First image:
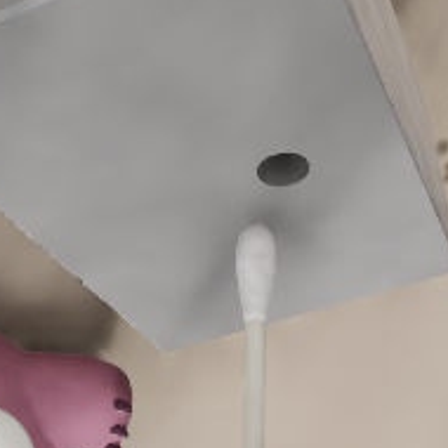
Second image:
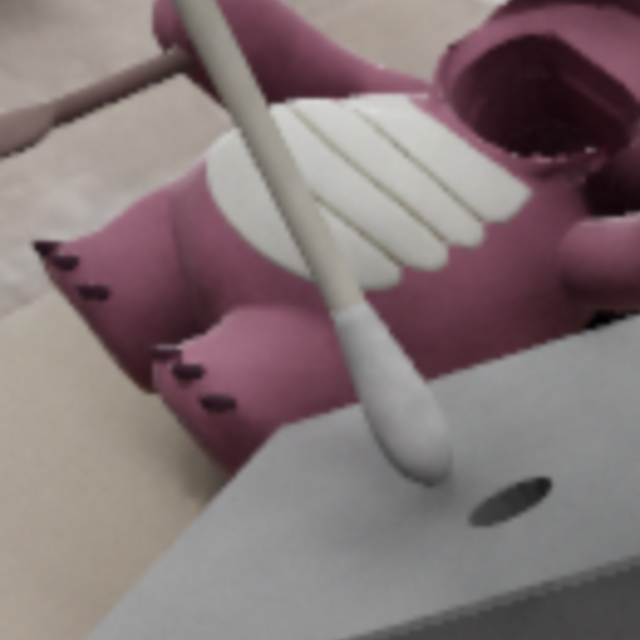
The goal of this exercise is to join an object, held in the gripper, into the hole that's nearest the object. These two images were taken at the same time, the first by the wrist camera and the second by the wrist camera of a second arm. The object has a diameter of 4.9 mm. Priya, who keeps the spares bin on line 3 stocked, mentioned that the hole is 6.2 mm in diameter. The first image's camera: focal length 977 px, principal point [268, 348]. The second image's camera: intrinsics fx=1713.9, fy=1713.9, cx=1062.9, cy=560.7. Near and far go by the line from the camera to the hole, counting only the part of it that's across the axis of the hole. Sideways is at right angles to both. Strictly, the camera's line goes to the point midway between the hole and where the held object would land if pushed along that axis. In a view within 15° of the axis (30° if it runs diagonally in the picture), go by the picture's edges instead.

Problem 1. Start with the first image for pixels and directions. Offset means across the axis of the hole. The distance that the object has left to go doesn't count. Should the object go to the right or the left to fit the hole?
It should go to the right.
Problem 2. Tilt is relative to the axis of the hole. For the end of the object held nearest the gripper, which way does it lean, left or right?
left
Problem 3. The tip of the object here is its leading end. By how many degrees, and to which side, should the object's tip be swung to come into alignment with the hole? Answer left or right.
6.2 degrees, left
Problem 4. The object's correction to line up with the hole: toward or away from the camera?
Toward
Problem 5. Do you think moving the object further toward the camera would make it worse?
No
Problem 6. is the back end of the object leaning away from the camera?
yes
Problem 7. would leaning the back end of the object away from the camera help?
no
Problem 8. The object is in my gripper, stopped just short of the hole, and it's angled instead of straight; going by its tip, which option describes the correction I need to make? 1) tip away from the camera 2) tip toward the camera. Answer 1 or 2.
1
